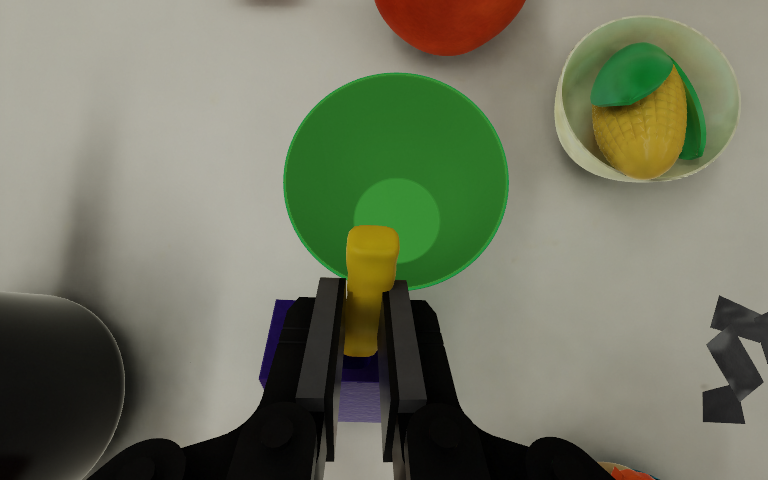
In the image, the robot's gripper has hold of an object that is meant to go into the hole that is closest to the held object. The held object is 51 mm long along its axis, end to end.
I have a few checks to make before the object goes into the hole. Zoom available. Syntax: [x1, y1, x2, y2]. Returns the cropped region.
[260, 280, 430, 450]
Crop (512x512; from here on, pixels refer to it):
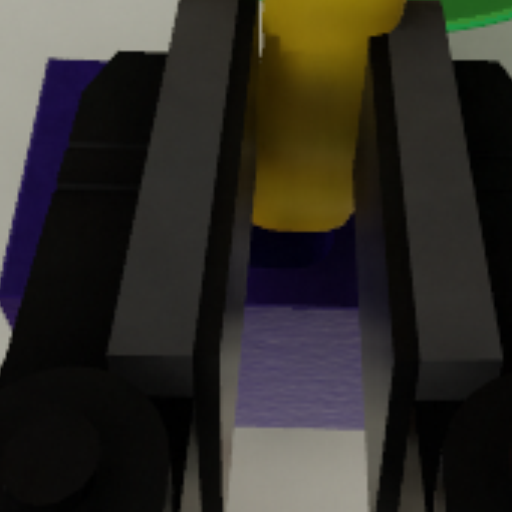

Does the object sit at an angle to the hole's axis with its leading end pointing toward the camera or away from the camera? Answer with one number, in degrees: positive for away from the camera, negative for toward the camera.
-4.3

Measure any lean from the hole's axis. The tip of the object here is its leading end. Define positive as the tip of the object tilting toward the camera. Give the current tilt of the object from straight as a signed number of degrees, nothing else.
4.3

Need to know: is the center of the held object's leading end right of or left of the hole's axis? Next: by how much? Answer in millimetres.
right, 2.3 mm

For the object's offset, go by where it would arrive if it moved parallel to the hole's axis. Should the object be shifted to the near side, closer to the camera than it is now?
Yes
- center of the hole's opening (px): (273, 219)
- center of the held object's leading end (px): (296, 196)
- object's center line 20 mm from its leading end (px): (310, 98)
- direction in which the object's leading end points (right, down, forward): [-0.12, 0.68, 0.72]
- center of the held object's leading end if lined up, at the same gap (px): (274, 209)
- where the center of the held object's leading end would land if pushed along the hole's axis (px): (295, 206)
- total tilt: 4.3 degrees
